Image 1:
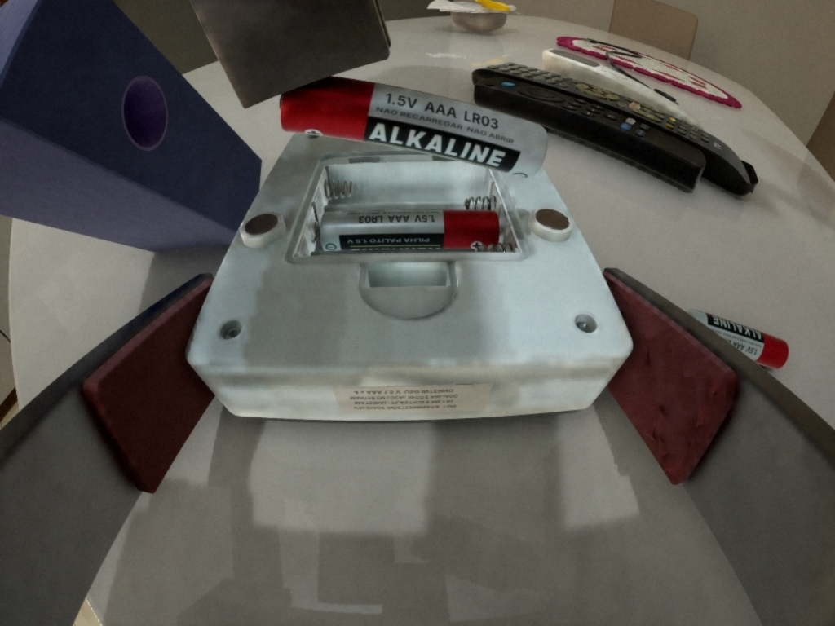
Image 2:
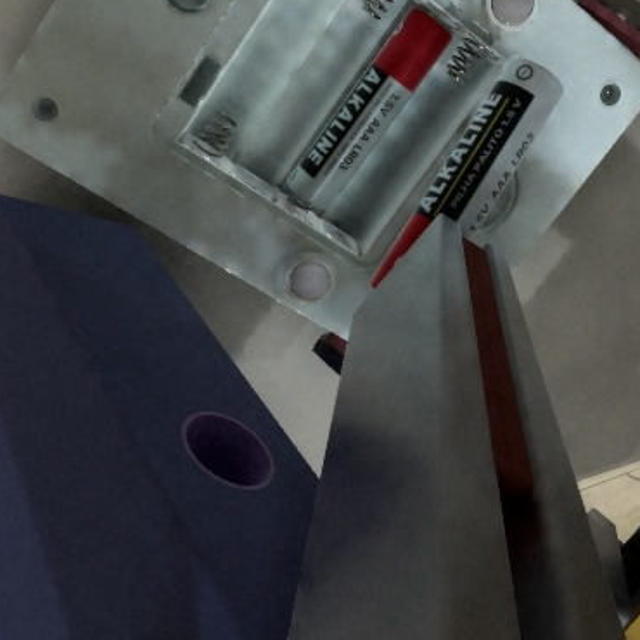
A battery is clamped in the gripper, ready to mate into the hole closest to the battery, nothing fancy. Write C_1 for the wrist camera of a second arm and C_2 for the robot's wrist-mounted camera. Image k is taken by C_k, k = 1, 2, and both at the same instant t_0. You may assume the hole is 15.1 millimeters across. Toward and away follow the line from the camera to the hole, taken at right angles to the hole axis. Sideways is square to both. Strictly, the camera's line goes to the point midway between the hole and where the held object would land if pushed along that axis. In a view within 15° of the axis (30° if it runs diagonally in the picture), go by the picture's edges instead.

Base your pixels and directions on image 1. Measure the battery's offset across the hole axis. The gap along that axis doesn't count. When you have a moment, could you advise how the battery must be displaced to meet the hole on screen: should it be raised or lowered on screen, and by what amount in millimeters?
Raised, 3.5 mm
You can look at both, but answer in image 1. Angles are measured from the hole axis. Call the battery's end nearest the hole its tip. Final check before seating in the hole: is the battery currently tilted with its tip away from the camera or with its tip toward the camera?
It is tilted with its tip 3° toward the camera.
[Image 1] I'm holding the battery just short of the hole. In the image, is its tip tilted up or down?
Up
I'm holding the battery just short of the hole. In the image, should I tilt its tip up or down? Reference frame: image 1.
Down
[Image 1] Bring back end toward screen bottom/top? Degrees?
Toward screen top, 13°
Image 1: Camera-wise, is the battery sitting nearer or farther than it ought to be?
nearer
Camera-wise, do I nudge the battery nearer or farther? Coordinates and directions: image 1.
farther
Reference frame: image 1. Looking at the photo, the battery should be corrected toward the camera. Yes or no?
No
